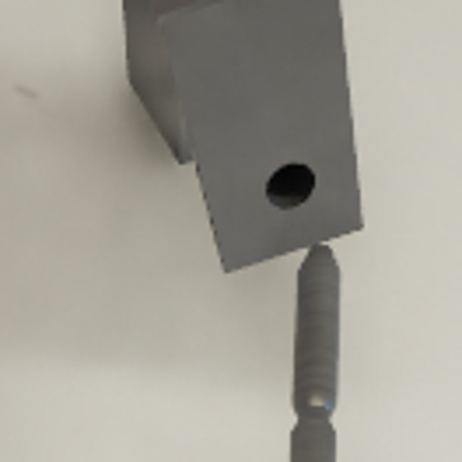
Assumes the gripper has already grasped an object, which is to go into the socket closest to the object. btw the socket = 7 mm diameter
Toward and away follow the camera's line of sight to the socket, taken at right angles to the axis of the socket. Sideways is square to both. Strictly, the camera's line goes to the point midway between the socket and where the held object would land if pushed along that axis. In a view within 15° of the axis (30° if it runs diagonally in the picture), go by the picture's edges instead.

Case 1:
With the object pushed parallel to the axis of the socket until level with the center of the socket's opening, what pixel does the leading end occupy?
(302, 195)
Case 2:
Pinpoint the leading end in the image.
(320, 251)
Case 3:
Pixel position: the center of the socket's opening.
(290, 186)
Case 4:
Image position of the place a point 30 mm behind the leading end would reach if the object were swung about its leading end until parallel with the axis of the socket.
(372, 418)
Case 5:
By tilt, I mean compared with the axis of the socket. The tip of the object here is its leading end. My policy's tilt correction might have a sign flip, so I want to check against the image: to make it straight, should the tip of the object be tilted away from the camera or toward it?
The tip should be tilted away from the camera.
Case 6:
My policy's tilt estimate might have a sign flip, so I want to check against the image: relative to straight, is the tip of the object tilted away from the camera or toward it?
The tip is tilted toward the camera.
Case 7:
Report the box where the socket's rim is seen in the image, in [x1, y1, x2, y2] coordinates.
[266, 163, 315, 209]
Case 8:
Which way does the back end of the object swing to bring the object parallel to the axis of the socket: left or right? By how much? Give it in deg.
right, 15 degrees
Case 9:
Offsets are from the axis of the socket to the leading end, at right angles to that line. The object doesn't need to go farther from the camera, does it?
No, it doesn't.
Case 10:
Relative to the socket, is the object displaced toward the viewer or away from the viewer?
Away from the viewer
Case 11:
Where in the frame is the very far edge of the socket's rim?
(297, 206)
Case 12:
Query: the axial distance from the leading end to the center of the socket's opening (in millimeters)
11.5 mm
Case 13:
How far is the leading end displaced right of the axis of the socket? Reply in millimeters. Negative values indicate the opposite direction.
+1.2
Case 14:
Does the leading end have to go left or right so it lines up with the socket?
left
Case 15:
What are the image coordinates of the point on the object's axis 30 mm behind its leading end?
(313, 439)
